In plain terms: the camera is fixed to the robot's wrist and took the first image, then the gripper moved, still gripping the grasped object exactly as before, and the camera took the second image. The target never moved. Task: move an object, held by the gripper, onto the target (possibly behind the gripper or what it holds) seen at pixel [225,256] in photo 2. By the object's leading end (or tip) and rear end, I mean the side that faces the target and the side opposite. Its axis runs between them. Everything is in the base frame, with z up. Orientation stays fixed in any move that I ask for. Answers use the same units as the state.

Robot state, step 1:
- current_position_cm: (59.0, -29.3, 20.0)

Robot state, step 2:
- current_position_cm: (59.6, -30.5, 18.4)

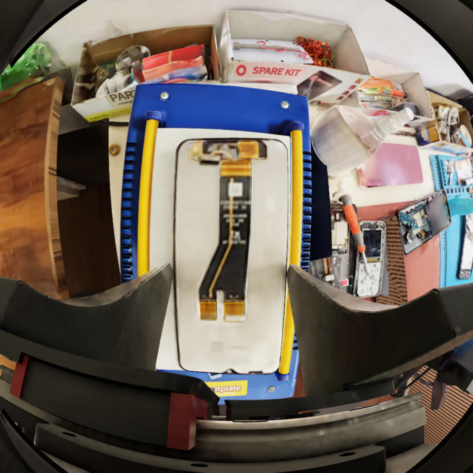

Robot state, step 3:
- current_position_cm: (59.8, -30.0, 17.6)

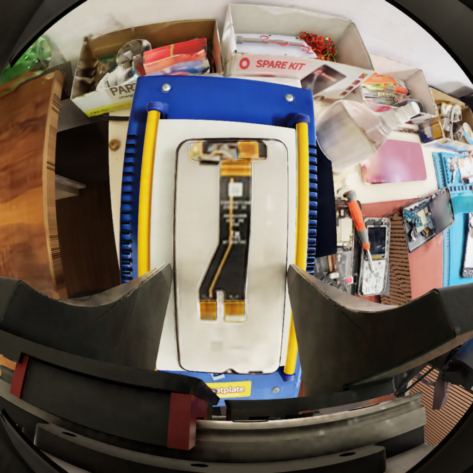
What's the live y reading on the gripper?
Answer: -30.0
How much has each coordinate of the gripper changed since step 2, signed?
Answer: (0.2, 0.5, -0.8)
